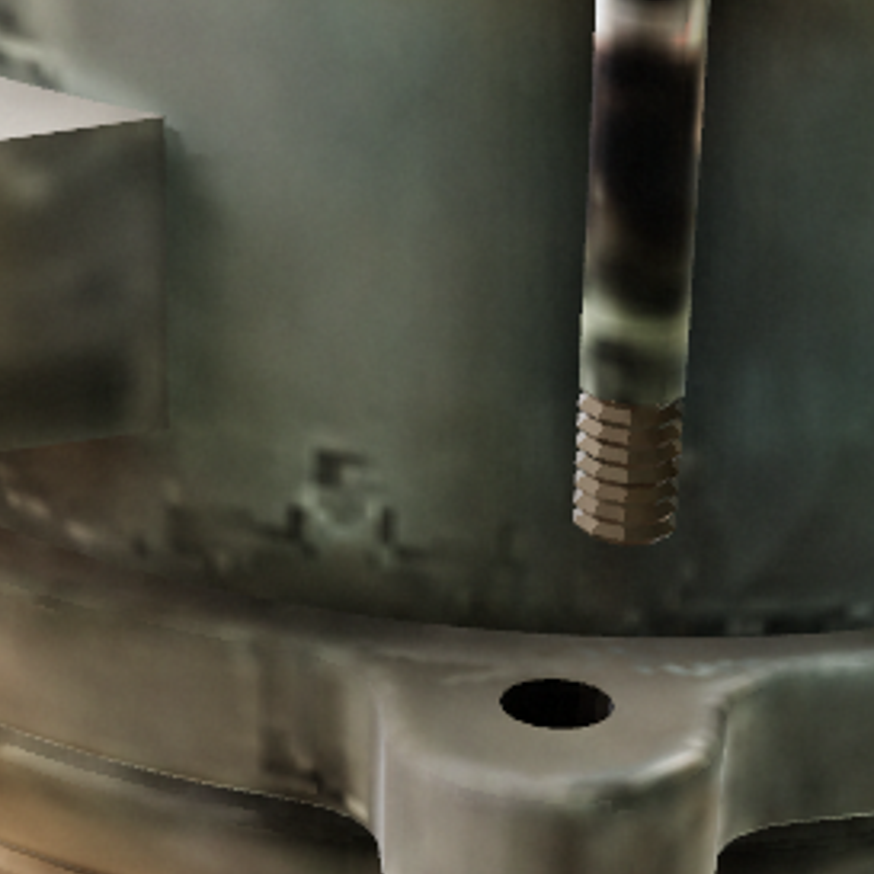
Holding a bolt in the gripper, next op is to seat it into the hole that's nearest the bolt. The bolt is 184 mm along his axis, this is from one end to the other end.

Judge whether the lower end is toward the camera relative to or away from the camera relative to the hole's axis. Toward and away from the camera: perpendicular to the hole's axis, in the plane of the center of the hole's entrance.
toward

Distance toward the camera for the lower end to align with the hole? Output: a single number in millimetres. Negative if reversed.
-1
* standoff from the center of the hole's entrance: 11 mm
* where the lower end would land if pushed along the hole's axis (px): (614, 718)
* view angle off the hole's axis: 63°
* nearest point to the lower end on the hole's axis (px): (565, 514)
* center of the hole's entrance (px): (556, 704)
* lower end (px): (624, 529)

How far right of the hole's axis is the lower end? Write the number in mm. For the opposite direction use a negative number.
3

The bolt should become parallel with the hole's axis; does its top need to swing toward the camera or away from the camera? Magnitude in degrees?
toward, 1°
